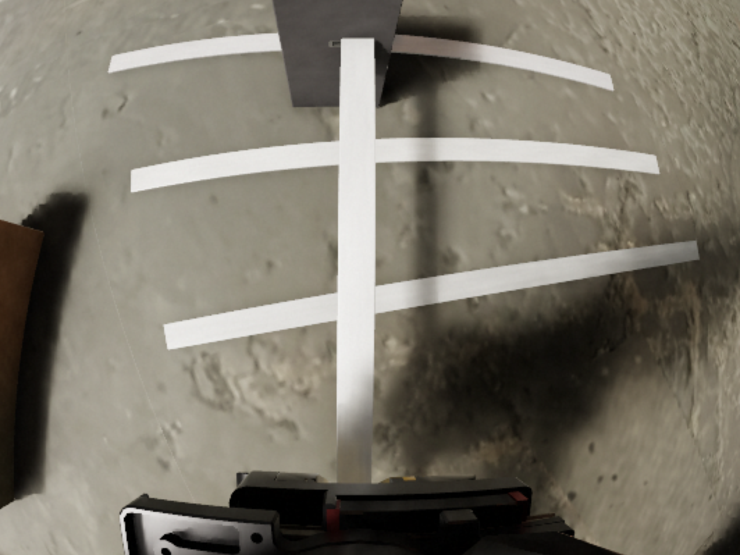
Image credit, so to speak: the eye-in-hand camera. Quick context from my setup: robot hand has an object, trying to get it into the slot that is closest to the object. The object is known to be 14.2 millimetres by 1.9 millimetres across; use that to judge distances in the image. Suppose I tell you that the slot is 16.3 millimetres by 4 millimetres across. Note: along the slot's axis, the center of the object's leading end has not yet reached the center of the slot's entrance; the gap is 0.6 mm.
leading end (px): (357, 39)
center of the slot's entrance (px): (351, 44)
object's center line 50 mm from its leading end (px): (357, 141)
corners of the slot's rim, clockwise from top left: (332, 41), (370, 42), (369, 47), (332, 46)
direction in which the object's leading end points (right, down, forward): [0.01, -1.00, -0.08]
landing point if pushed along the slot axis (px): (357, 38)

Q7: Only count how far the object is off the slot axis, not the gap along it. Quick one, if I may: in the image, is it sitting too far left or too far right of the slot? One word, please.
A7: right

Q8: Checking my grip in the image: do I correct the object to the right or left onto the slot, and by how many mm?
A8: Left, 2.8 mm

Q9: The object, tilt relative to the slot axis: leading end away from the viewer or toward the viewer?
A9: toward

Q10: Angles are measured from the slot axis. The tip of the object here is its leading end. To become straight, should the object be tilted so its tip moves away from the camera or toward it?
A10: It should be tilted so its tip moves away from the camera.

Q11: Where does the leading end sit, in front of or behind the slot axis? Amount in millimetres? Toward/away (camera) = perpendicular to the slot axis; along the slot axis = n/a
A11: in front, 4.4 mm

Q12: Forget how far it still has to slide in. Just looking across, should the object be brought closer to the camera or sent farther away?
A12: farther away
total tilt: 3.2°
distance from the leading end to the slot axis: 5.2 mm
